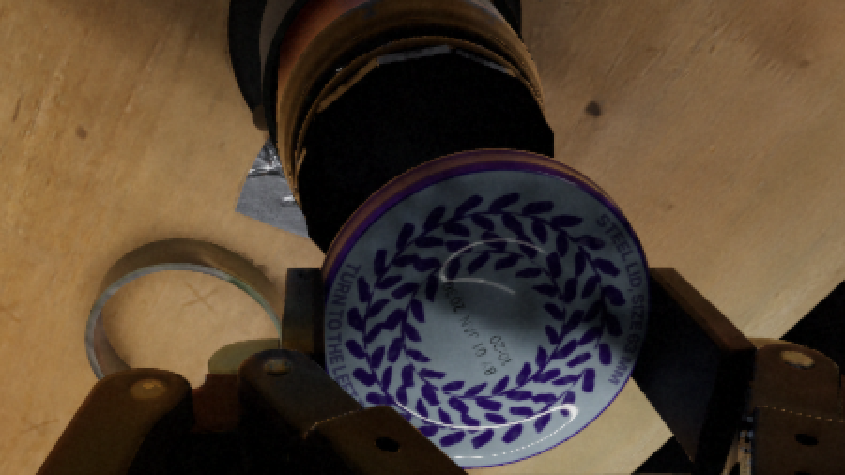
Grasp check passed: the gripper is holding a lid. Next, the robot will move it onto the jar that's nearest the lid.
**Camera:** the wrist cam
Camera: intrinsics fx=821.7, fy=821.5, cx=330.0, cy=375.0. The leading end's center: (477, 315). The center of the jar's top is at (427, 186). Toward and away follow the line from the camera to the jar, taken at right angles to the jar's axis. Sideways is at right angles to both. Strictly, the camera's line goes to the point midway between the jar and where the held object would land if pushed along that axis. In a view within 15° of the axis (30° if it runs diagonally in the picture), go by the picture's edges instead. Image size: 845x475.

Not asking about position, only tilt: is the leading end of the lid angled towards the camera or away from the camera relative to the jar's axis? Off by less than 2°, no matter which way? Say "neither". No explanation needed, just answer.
away

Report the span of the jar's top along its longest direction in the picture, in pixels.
264

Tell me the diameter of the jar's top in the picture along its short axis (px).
237

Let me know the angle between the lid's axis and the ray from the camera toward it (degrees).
27

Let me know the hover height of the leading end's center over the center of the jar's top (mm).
39.6

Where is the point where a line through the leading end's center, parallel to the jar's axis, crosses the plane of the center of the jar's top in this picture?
(447, 228)

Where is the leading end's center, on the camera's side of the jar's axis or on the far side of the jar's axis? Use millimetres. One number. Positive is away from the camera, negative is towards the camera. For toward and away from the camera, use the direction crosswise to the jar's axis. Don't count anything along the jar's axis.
+11.8

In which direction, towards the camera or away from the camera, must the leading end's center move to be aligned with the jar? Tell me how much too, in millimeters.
11.8 mm towards

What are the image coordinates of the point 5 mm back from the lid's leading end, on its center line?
(482, 326)

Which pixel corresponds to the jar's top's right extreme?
(554, 140)

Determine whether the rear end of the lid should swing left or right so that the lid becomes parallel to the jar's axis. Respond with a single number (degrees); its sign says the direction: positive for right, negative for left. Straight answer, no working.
-3

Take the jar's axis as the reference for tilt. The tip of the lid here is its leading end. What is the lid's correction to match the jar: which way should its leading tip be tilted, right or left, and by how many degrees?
Right, 3 degrees

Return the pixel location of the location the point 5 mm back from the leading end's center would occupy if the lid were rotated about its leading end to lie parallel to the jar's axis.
(482, 328)

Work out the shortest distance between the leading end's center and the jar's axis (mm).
12.0
